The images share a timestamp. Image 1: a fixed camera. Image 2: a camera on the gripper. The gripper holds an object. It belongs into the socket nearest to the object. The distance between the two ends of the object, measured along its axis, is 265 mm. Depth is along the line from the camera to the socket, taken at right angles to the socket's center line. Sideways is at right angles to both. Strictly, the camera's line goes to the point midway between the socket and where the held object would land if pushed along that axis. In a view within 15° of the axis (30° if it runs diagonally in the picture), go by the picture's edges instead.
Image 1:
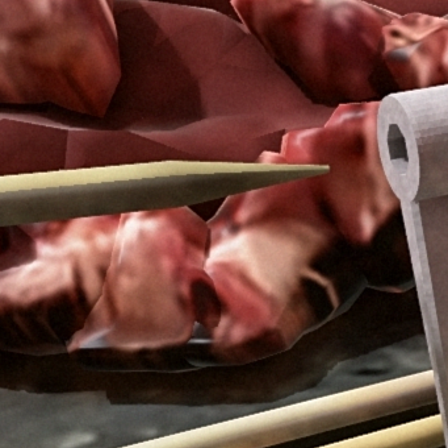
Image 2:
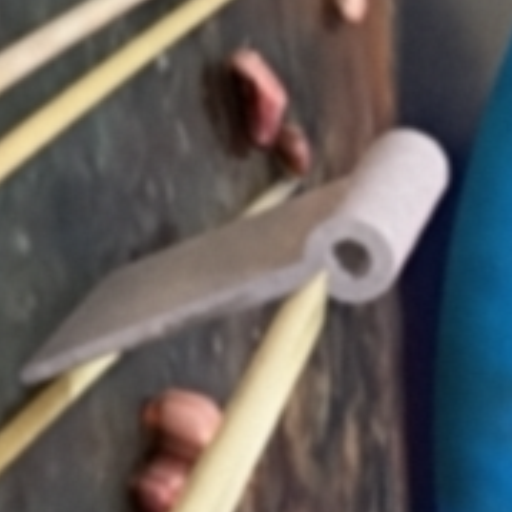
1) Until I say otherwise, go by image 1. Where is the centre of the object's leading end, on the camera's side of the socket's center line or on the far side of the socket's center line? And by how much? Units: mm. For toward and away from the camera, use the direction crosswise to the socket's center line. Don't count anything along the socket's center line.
far side, 1.6 mm
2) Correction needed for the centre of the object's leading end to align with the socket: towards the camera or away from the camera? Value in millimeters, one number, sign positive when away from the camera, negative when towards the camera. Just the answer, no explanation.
-1.6
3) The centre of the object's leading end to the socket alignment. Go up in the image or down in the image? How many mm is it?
up, 0.7 mm
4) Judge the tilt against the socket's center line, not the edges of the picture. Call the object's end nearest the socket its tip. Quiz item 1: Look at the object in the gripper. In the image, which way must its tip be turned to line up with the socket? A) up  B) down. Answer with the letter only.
A
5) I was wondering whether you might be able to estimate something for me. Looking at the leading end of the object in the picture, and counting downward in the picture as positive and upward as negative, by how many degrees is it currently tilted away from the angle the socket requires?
+5°
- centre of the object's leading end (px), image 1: (328,169)
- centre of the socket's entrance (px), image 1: (397,149)
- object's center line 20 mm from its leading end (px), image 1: (135,188)
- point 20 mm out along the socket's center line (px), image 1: (214,183)
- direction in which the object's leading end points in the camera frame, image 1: [0.90, -0.14, 0.42]
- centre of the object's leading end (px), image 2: (324,272)
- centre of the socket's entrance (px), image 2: (349,259)
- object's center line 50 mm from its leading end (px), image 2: (236,443)
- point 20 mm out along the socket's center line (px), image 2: (311,321)
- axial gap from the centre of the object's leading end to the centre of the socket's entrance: 7.5 mm
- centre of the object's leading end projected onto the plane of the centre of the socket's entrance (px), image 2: (338,250)
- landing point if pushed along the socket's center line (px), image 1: (393,156)
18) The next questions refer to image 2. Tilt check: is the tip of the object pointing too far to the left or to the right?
left
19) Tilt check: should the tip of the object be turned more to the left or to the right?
right
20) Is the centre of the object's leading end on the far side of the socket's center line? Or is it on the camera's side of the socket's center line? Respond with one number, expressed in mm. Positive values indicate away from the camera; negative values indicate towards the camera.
-0.2
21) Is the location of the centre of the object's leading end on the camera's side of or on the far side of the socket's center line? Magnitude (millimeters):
camera's side, 0.2 mm
